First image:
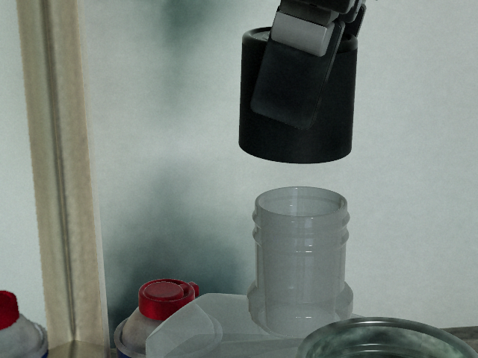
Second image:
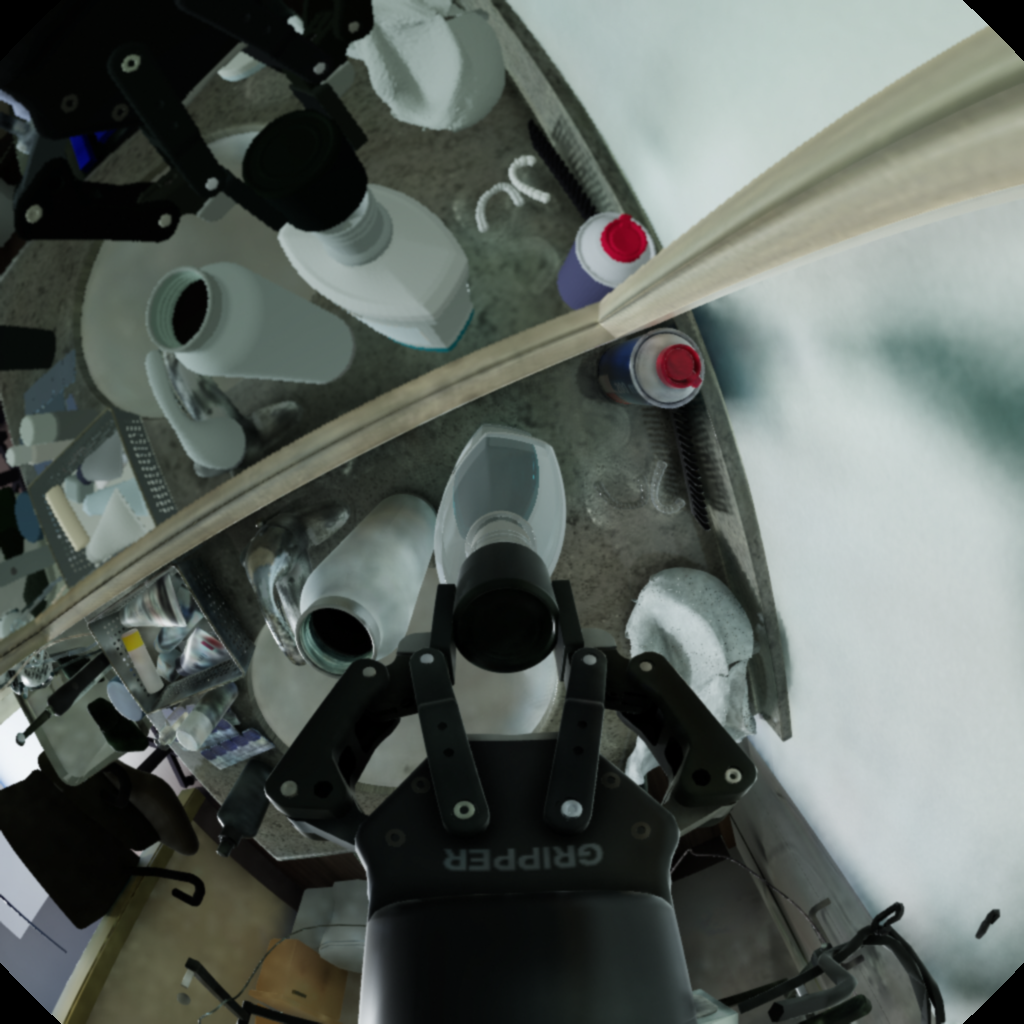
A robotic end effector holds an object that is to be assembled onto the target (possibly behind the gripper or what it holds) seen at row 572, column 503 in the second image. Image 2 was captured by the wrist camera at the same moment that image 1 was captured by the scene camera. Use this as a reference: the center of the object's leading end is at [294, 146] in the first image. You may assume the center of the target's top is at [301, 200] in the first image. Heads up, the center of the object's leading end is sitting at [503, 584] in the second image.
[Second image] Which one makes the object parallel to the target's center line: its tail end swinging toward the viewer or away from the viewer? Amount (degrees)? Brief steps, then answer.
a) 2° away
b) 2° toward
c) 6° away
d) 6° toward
Leading end at [503, 584]
30 mm back along its center line: [505, 617]
If it were straight, that would be at [505, 614]
The difference has a component of 3.0 px away from the viewer
At about 2.3 px/mm, that's 3.0 / 2.3 = 1.3 mm
Its tail end leans asin(1.3 / 30) = 2° that way, so its leading end points toward the viewer
Final answer: b
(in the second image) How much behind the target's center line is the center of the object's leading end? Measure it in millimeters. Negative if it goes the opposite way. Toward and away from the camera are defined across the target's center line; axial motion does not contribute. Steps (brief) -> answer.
The second image: leading end at [503, 584], target at [503, 572]
The first image: leading end at [294, 146], target at [301, 200]
Let g be the gap along the axis, d the offset away from the second image's camera, and s the offset to the right in the second image
s ≈ -0.7 mm
In the second image it looks 5.4 mm out along the axis: 0.36 g + 0.93 d = 5.4
In the first image it looks 19.7 mm out along the axis: 0.94 g - 0.05 d + 0.33 s = 19.7
Solving: g = 21.1 mm, d = -2.4 mm
Final answer: -2.4
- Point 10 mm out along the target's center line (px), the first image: [301, 175]
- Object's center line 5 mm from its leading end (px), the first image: [295, 133]
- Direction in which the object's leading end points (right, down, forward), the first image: [-0.03, 0.94, 0.33]
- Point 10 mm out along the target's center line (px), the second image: [504, 580]
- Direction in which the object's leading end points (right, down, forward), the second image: [-0.05, -0.28, 0.96]
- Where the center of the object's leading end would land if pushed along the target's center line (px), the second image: [502, 567]
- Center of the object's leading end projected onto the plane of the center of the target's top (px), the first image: [294, 200]
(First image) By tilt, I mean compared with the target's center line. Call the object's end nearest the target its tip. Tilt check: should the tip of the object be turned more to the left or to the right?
right
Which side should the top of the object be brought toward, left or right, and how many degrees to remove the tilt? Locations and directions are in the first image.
Left, 2°
